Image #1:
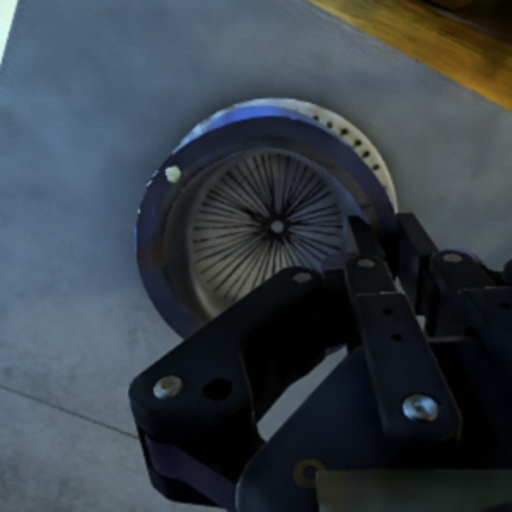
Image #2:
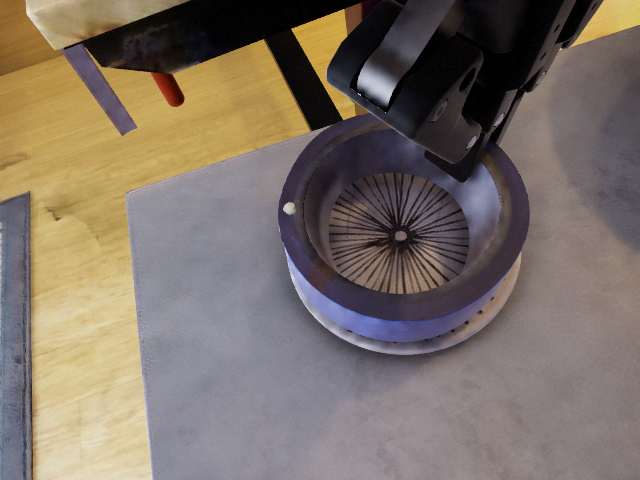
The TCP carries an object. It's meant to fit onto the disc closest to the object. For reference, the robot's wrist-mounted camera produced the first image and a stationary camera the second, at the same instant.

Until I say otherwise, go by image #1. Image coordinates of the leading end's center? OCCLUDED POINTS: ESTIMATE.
(268,230)

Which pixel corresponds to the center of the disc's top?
(275,226)

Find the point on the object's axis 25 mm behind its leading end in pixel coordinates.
(264,252)

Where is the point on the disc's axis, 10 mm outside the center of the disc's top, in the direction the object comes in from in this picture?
(275,233)

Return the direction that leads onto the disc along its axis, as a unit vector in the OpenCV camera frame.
[0.00, -0.30, 0.95]

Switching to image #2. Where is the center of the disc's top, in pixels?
(399,236)

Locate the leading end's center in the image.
(394,230)

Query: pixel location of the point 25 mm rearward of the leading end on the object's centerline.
(394,199)

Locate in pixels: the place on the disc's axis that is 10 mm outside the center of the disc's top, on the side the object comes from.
(399,225)

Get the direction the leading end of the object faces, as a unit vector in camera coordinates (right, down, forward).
[0.13, 0.45, 0.88]

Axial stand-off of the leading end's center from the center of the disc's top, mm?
8 mm

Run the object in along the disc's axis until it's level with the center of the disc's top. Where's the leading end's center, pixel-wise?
(394,239)

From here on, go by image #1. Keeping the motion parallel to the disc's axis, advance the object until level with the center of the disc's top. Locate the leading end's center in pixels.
(269,224)

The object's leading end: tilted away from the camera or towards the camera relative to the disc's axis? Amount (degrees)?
towards, 2°

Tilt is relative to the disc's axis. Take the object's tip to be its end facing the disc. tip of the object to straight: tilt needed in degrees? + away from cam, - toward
+2°
